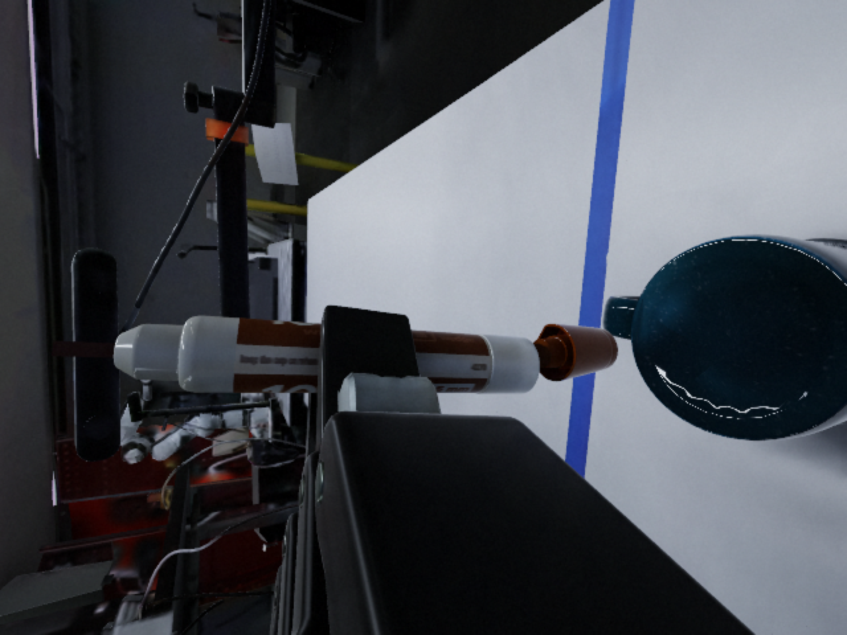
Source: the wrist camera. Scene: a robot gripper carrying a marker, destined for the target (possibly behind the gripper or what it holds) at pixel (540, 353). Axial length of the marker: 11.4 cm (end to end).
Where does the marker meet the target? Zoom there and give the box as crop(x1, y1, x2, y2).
crop(450, 290, 590, 430)
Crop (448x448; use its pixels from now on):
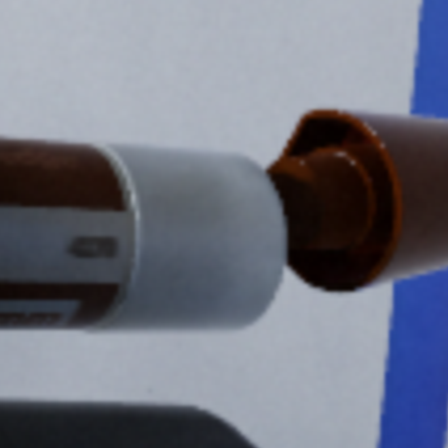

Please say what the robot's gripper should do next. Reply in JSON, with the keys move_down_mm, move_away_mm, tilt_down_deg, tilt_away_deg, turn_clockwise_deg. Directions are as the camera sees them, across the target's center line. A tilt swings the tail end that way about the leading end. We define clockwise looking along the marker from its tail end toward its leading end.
{"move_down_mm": -3.1, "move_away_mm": -3.0, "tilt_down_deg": 6, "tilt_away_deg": -4, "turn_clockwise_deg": 0}

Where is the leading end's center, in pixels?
(228, 240)

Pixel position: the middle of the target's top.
(289, 203)

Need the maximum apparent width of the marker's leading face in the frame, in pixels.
181 px

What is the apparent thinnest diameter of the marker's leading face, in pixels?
113 px

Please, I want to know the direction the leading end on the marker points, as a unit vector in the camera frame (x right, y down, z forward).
[0.92, 0.08, 0.39]

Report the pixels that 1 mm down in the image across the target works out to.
10.1

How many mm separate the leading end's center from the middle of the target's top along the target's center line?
5.7 mm

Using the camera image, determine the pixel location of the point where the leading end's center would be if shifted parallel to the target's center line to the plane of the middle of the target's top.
(271, 236)

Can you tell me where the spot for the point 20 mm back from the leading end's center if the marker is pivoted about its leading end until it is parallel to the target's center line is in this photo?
(61, 256)

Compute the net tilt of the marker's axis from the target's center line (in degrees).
7°
